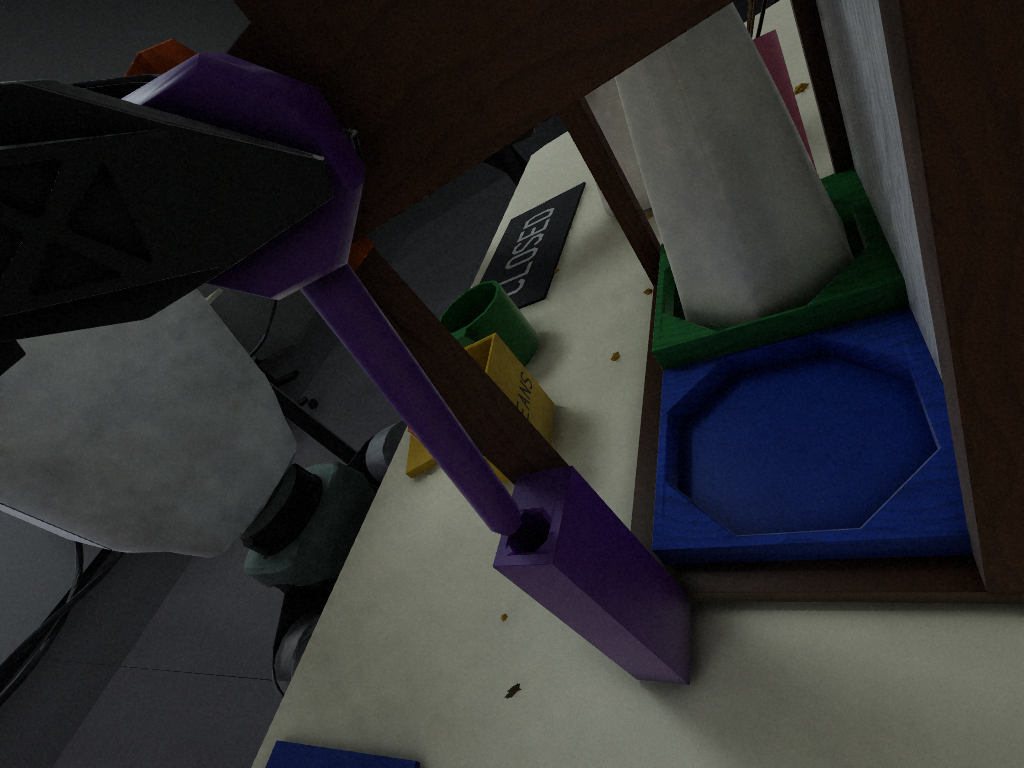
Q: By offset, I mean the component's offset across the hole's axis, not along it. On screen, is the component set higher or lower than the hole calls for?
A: lower
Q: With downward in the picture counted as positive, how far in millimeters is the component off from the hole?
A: +2.3 mm
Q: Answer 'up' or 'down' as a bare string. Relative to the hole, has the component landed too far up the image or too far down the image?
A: down
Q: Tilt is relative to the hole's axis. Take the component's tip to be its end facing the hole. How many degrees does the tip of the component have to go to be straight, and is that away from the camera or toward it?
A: 5.9°, toward the camera
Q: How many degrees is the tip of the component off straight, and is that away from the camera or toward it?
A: 5.9°, away from the camera
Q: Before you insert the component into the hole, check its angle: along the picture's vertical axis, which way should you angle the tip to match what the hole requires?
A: Up
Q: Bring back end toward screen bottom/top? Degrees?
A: Toward screen bottom, 8.0°
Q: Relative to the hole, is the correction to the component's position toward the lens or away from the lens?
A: Toward the lens
